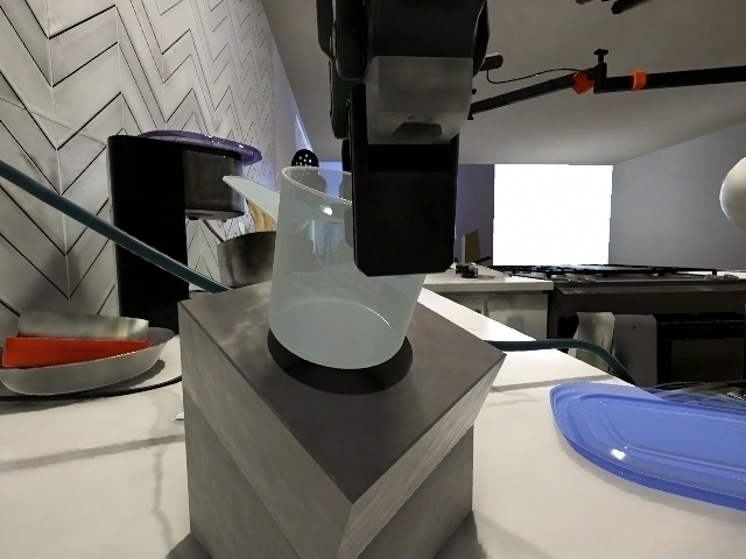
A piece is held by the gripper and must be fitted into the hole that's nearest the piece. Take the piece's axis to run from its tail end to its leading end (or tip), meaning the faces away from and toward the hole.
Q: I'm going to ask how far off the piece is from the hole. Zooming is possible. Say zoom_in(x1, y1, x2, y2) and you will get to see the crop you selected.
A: zoom_in(190, 140, 510, 460)
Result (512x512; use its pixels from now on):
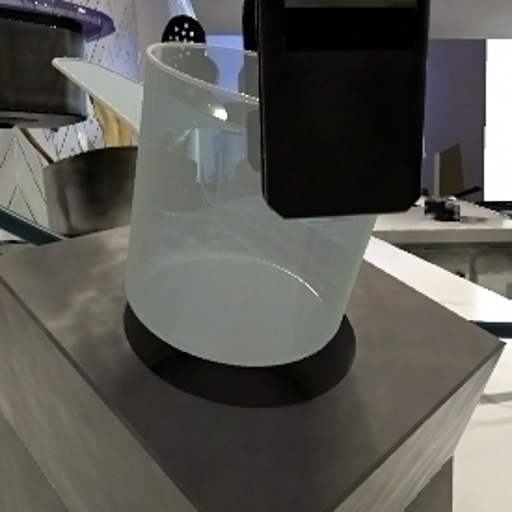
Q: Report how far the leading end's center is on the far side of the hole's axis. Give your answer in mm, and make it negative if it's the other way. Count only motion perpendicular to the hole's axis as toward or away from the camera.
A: 4.3
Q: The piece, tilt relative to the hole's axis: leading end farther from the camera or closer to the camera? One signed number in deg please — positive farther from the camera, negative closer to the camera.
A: -2
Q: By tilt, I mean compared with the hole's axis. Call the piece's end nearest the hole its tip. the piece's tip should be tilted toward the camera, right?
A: no
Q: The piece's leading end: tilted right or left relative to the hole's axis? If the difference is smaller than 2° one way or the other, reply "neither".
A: neither
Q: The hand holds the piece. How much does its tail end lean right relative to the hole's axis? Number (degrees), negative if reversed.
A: 1
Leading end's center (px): (234, 299)
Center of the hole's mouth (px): (243, 319)
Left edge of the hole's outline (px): (128, 298)
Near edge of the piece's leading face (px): (219, 368)
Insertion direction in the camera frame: [-0.20, 0.88, 0.43]
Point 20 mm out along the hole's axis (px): (261, 235)
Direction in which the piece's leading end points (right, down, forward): [-0.23, 0.89, 0.40]
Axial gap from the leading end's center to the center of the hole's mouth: 1.4 mm
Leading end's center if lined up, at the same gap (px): (245, 314)
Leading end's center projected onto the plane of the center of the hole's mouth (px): (233, 305)
